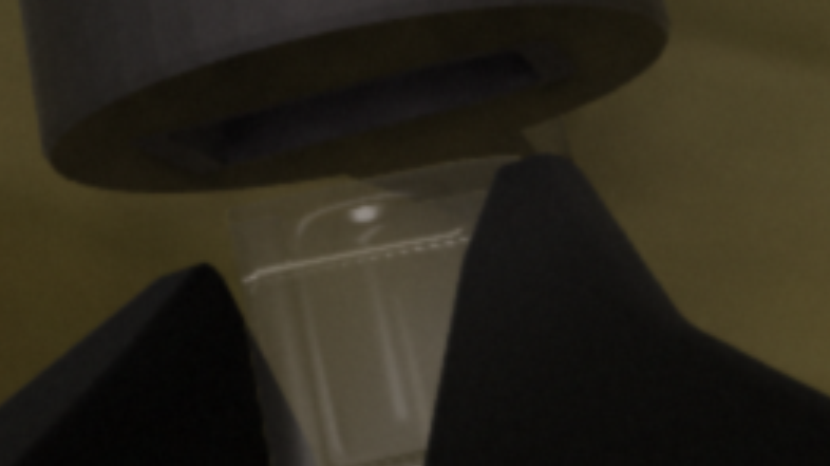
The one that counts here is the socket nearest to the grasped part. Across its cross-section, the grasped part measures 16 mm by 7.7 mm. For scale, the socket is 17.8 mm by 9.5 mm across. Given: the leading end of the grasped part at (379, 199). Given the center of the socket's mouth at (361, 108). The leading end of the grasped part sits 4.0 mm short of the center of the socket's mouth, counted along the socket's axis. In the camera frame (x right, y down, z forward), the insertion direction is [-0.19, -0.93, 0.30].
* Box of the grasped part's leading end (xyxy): [225, 142, 526, 257]
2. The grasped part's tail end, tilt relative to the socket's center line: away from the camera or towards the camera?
Towards
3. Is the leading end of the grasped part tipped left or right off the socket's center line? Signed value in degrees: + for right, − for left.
-1
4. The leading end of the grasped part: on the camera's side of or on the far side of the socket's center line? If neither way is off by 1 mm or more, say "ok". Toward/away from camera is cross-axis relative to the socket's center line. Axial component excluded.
Far side
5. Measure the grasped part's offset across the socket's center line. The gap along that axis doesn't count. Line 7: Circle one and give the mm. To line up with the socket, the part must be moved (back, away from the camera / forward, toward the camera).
Forward, toward the camera, 3.7 mm
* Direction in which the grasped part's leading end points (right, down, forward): [-0.19, -0.81, 0.55]
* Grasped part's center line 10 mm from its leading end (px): (420, 379)
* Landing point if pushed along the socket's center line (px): (363, 124)
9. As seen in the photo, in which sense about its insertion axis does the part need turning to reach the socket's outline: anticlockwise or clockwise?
anticlockwise
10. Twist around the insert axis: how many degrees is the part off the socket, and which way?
14°, clockwise
